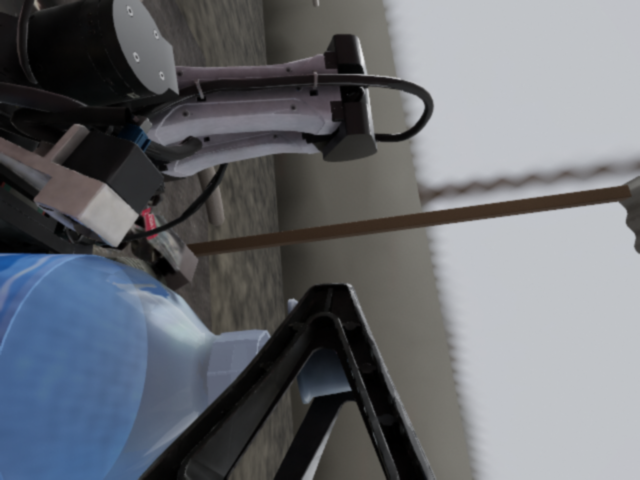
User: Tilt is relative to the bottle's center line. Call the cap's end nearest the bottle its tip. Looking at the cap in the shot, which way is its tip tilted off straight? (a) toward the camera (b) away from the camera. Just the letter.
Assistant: a
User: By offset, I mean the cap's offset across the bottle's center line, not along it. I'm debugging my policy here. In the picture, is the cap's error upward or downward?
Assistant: Upward
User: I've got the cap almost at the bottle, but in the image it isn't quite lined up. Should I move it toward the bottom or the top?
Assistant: bottom
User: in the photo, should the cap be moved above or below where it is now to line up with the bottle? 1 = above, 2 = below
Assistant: 2
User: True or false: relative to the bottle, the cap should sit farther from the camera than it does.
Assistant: True
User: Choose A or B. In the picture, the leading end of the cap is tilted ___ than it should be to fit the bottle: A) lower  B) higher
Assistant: A
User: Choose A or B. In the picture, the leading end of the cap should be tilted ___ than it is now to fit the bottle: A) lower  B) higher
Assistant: B
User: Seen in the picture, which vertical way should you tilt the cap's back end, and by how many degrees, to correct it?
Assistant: Down, 4°
